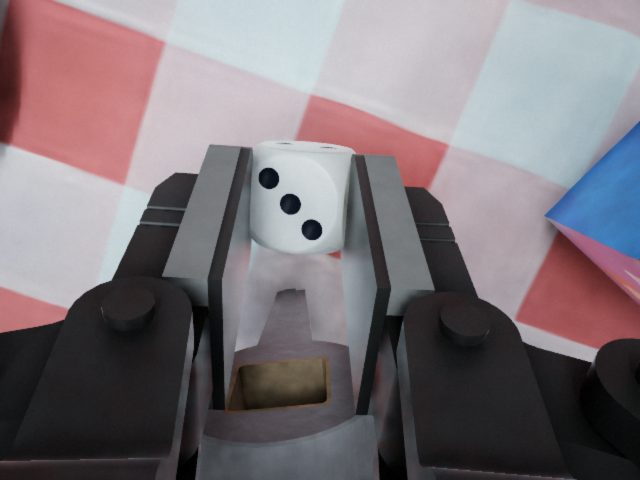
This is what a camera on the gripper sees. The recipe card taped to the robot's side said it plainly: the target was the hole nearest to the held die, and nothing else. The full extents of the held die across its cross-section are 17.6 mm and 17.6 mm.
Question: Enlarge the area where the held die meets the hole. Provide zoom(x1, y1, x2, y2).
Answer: zoom(150, 80, 540, 470)
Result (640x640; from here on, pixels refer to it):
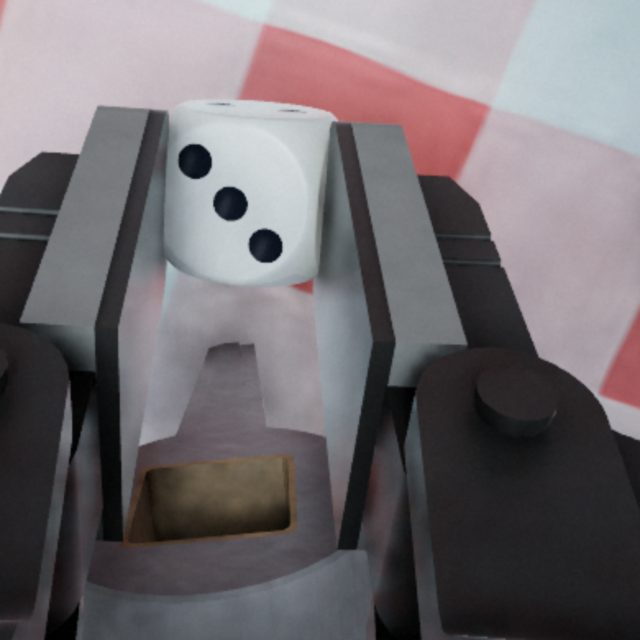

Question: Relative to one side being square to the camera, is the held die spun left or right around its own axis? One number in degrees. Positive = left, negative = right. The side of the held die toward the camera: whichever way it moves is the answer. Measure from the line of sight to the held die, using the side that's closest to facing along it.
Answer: 13

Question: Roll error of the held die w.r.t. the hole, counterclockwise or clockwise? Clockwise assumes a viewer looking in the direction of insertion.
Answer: Clockwise

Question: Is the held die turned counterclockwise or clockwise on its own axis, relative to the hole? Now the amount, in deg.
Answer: Clockwise, 13 deg

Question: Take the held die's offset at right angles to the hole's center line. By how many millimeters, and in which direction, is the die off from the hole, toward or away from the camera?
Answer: 1.1 mm toward the camera

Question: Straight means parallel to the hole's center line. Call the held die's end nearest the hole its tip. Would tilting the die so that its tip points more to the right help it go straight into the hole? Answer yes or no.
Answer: yes

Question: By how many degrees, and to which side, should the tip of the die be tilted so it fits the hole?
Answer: 9° to the right

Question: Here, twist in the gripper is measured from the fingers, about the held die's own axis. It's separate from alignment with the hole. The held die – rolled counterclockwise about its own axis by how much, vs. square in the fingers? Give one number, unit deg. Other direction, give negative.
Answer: -15

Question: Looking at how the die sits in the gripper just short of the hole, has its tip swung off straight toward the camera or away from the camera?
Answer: Its tip has swung 2° away from the camera.

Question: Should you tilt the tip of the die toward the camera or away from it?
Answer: toward

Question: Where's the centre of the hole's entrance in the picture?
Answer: [213, 497]

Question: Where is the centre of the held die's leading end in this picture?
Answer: [246, 266]

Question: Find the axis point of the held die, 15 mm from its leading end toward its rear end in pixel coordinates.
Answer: [254, 132]

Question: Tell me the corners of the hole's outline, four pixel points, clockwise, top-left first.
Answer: [146, 469], [287, 456], [290, 529], [125, 544]

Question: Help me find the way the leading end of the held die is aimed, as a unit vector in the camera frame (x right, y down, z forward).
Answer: [-0.07, 0.96, 0.26]

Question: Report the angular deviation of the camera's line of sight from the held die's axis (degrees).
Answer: 74 deg

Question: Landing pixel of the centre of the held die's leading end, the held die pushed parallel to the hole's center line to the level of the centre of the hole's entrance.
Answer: [270, 494]

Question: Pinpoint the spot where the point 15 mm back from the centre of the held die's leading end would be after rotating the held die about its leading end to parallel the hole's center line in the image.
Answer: [231, 132]

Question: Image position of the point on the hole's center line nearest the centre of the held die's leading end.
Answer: [184, 270]
